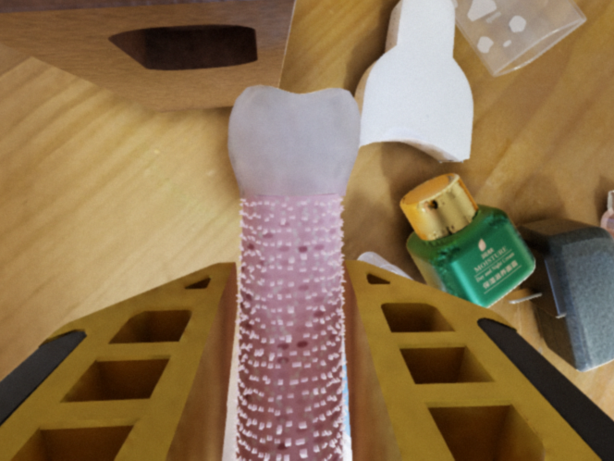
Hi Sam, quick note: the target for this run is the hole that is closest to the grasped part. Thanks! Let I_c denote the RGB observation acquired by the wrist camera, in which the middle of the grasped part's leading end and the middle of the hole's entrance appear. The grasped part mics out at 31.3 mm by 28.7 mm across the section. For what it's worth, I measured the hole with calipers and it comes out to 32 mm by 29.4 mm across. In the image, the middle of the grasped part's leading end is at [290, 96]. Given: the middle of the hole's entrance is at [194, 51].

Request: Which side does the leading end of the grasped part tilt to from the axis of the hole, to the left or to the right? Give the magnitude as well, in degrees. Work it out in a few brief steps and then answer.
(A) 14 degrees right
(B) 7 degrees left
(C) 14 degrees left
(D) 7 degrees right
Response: Leading end at [290, 96]
50 mm back along its center line: [288, 312]
If it were straight, that would be at [314, 310]
The difference has a component of 26.1 px to the left
At about 4.39 px/mm, that's 26.1 / 4.39 = 5.9 mm
Its back end leans asin(5.9 / 50) = 7° that way, so its leading end points to the right
Answer: D

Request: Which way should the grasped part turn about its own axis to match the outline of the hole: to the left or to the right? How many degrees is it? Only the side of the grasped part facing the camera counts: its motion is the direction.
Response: 3 degrees left

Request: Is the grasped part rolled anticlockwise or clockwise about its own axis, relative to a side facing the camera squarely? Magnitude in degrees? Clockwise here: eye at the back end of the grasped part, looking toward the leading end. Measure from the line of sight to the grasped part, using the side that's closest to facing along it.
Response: 8 degrees clockwise

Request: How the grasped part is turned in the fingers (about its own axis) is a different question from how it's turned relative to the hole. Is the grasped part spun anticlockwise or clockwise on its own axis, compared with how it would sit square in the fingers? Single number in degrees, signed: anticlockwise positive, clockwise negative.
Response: -8

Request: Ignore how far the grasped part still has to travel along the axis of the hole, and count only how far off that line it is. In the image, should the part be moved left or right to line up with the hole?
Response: Left
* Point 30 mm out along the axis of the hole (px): [204, 178]

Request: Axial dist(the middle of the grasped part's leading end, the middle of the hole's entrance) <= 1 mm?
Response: No
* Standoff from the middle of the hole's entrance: 12.7 mm
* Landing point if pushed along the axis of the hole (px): [285, 46]
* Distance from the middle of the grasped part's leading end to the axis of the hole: 21.8 mm
